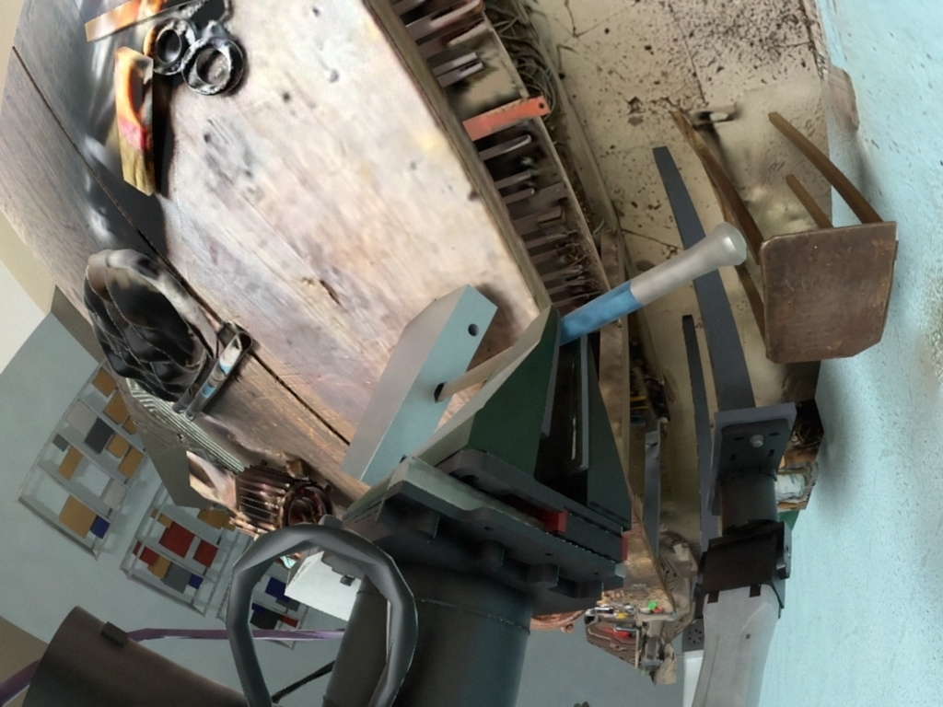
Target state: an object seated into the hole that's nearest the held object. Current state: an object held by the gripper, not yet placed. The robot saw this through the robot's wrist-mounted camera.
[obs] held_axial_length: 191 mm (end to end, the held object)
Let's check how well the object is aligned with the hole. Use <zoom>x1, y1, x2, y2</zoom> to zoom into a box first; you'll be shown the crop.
<zoom>400, 350, 500, 450</zoom>
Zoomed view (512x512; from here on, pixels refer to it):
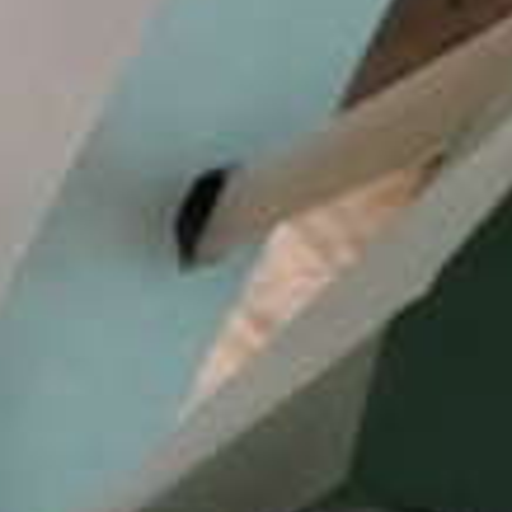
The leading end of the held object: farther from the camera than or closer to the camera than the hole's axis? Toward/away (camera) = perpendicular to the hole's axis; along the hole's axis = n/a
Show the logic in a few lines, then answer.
Leading end at [210, 222], hole at [211, 216]
Gap along the axis ≈ 3.2 mm
Pushed straight in, it lands at [198, 223]
Its miss has a component of 13.2 px closer to the camera
Scale that way ≈ 7.36 px/mm
Offset = 13.2 / 7.36 = 1.8 mm
So: Closer
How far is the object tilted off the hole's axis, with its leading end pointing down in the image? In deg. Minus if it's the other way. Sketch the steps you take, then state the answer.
Leading end at [210, 222]
50 mm back along its center line: [430, 111]
If it were straight, that would be at [441, 197]
The difference has a component of 86.4 px up in the image
At about 10.04 px/mm, that's 86.4 / 10.04 = 8.6 mm
Its rear end leans asin(8.6 / 50) = 10° that way, so its leading end points down in the image
So: +10
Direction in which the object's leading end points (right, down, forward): [-0.50, 0.30, 0.81]
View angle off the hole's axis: 27°
